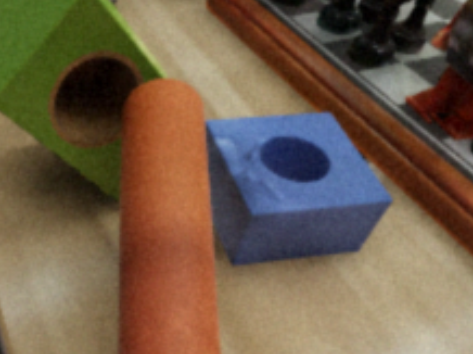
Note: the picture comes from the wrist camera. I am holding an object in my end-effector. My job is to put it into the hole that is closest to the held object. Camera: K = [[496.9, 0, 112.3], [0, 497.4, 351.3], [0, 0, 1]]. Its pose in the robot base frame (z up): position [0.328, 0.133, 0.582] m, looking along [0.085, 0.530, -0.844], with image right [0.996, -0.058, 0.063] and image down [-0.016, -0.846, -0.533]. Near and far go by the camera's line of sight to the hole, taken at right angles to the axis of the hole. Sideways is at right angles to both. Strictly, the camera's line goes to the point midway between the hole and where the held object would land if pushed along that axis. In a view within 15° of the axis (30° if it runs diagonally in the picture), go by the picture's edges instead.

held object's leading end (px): [162, 114]
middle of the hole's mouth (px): [97, 103]
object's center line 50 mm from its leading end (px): [164, 203]
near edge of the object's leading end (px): [145, 81]
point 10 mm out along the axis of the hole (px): [104, 116]
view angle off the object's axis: 41.7°
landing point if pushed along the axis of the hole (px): [149, 93]
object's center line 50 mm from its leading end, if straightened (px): [208, 186]

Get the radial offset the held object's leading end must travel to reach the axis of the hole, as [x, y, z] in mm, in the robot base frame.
[-24.4, -6.8, -1.2]

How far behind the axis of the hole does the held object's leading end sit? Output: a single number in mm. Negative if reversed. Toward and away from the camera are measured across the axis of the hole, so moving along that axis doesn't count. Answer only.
12.7

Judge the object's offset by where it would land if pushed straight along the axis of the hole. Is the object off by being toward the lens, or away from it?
Away from the lens, 12.7 mm.

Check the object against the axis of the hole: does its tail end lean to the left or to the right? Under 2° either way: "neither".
left

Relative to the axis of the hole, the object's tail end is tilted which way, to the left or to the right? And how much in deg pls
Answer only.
left, 21.5°

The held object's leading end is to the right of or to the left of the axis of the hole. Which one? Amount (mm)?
right, 22.0 mm

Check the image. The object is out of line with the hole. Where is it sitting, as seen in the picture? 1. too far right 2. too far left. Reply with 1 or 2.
1

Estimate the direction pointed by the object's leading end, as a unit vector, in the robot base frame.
[0.07, 0.98, 0.16]

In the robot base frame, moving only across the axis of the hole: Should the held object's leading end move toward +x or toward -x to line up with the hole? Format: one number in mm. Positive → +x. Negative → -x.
-24.4
